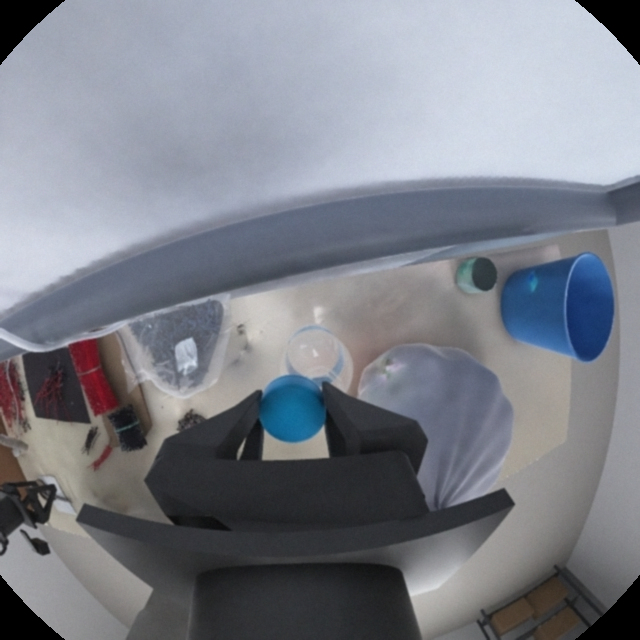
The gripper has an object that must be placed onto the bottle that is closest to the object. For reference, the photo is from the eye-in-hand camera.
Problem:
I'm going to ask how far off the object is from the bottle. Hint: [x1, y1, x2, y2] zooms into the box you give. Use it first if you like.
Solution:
[210, 300, 390, 480]
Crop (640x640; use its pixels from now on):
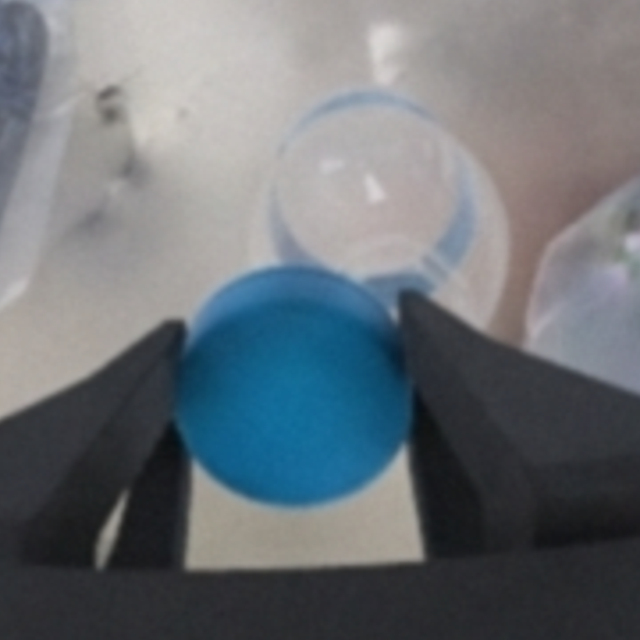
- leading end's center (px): (294, 367)
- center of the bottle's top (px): (396, 335)
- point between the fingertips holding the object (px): (293, 341)
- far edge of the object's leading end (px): (302, 462)
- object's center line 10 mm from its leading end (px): (293, 399)
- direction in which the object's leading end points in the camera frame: [-0.06, -0.16, 0.99]
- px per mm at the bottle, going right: 5.6
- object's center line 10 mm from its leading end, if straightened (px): (292, 392)
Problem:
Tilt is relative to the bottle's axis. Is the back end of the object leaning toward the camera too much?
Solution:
No
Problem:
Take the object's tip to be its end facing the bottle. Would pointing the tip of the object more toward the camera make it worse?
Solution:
Yes
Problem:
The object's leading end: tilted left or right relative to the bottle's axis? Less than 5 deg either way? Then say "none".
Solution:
none
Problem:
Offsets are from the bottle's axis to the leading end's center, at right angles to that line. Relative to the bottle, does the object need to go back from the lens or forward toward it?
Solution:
Back from the lens, 7.0 mm.
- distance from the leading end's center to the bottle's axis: 18.0 mm
